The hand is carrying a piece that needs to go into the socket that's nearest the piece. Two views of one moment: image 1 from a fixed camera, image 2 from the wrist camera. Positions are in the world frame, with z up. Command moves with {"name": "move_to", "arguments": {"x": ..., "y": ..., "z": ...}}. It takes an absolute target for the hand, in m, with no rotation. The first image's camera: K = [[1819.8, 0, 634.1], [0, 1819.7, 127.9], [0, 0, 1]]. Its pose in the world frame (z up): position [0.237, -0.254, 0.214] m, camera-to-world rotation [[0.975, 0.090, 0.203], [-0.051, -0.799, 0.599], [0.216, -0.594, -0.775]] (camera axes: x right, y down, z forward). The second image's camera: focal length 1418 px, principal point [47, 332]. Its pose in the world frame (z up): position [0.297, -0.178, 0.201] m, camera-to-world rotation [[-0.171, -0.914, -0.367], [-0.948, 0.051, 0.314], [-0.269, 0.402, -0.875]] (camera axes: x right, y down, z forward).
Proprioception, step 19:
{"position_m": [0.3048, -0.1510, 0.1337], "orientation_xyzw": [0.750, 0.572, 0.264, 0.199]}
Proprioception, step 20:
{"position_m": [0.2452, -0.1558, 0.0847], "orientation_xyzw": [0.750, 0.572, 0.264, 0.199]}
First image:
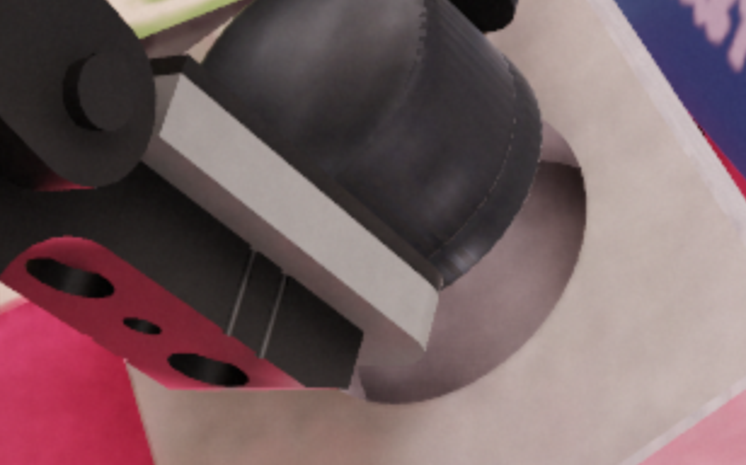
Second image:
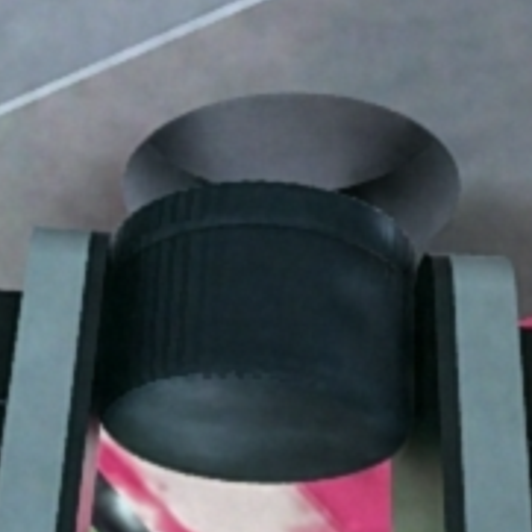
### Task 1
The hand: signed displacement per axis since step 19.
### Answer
[-0.0596, -0.0048, -0.0490]
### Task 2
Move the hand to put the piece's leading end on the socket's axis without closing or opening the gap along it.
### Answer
{"name": "move_to", "arguments": {"x": 0.2432, "y": -0.1578, "z": 0.0831}}
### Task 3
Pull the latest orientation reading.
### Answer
[0.750, 0.572, 0.264, 0.199]
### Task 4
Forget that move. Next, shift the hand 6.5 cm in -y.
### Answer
{"name": "move_to", "arguments": {"x": 0.2452, "y": -0.2208, "z": 0.0847}}
